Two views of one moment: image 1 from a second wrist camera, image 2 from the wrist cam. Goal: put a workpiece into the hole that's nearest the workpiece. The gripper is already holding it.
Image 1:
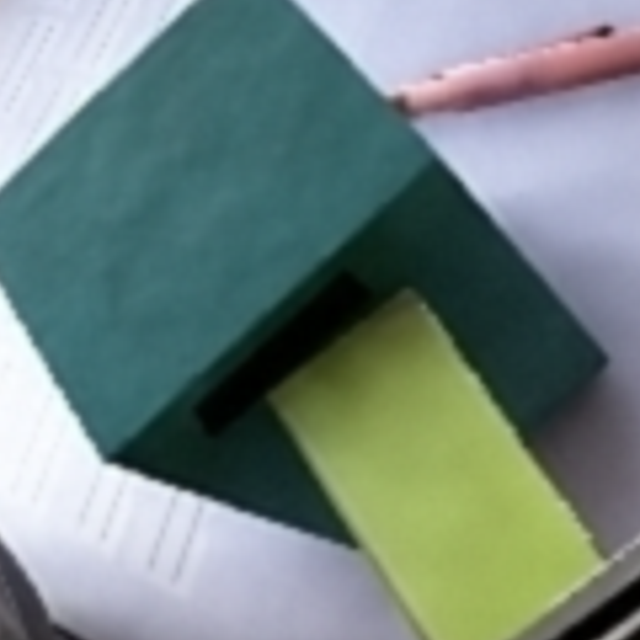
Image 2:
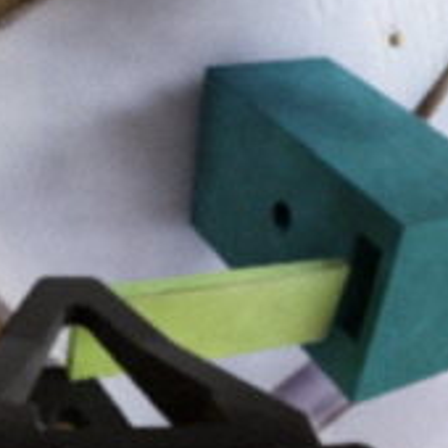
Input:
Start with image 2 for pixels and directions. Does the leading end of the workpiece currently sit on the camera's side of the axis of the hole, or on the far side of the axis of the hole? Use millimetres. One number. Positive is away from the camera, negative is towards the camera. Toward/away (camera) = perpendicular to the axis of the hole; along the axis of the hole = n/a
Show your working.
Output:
Image 2: leading end at (332, 299), hole at (357, 289)
Image 1: leading end at (342, 345), hole at (277, 357)
Let g be the gap along the axis, d the offset away from image 2's camera, and s the offset downward in image 2
s ≈ 1.0 mm
In image 2 it looks 7.4 mm out along the axis: 0.81 g + 0.59 d = 7.4
In image 1 it looks 8.4 mm across the axis (right is positive): 0.83 d + 0.56 s = 8.4
Solving: g = 2.3 mm, d = 9.4 mm
Answer: 9.4

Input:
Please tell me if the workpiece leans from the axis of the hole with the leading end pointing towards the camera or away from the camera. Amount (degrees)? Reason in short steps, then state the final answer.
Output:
If it were straight, the workpiece would be seen about 56° from end-on
It's seen about 54° from end-on
Its back end leans 56 - 54 = 2° towards the camera, so its leading end points away from the camera
Answer: away, 2°

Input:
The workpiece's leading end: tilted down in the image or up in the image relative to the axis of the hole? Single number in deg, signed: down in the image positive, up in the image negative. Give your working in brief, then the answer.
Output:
Leading end at (332, 299)
50 mm back along its center line: (170, 323)
If it were straight, that would be at (172, 342)
The difference has a component of 19.0 px up in the image
At about 4.01 px/mm, that's 19.0 / 4.01 = 4.7 mm
Its back end leans asin(4.7 / 50) = 5° that way, so its leading end points down in the image
Answer: 5
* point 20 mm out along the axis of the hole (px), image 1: (356, 463)
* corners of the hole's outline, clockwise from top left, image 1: (177, 422), (345, 269), (375, 293), (214, 438)
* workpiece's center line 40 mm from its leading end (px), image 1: (497, 578)
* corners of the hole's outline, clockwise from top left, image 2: (358, 230), (382, 251), (356, 344), (334, 322)
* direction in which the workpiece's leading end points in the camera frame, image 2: [0.87, -0.13, 0.48]
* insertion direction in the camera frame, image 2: [0.85, -0.22, 0.47]
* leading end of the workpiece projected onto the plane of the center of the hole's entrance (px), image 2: (339, 297)
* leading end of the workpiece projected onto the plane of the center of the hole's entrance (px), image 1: (334, 334)
